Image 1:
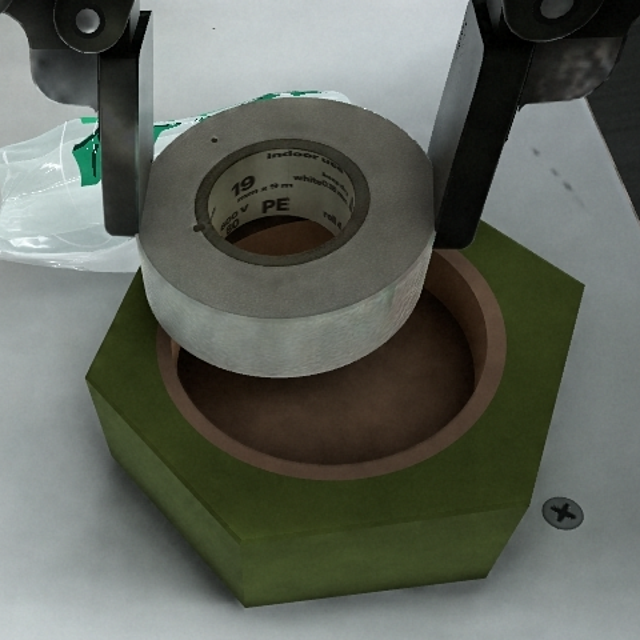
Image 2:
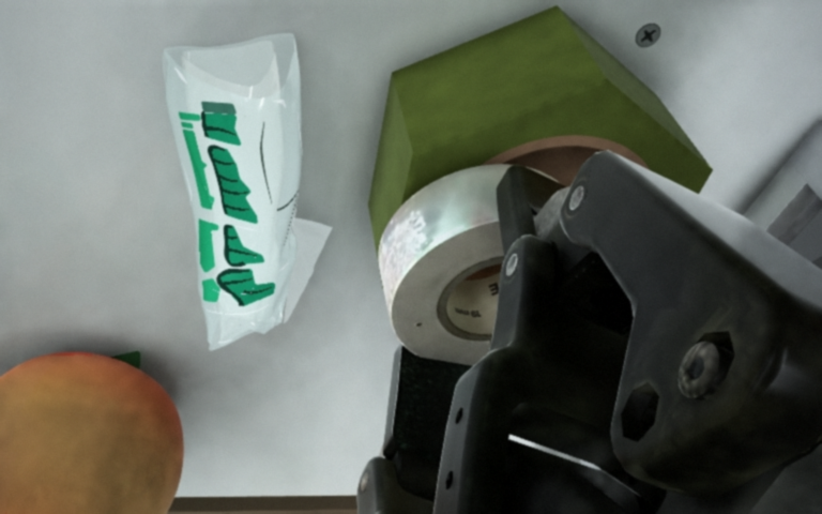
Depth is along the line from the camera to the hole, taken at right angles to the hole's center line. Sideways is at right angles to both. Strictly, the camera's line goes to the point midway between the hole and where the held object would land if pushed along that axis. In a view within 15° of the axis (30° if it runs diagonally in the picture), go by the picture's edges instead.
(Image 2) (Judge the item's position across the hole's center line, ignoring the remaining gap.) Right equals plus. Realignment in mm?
17.2 mm
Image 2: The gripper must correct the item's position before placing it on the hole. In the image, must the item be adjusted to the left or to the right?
To the right
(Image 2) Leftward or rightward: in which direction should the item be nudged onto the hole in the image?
Rightward
